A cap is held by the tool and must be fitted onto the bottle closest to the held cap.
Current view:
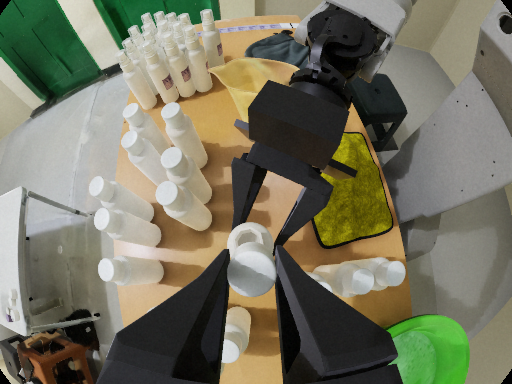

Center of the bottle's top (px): (248, 241)
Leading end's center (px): (252, 262)
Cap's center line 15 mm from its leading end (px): (252, 270)
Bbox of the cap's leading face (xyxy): [231, 241, 274, 281]
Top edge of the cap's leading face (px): (252, 241)
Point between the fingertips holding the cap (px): (252, 255)
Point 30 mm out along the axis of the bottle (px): (244, 236)
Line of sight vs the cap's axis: 17 degrees
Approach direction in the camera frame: [0.02, 0.31, 0.95]
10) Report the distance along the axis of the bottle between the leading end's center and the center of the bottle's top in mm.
Unclear when looking along the axis: probably 7 to 22 mm. A look from the side would settle it.
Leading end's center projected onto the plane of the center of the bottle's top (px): (253, 262)
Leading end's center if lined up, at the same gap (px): (247, 240)
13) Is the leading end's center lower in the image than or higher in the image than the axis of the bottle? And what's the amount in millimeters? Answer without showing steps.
13.0 mm lower
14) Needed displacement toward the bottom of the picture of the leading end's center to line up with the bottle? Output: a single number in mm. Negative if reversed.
-13.0
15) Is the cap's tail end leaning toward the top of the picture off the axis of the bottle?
No
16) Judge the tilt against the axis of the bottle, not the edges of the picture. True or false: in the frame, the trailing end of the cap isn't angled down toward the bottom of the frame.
False
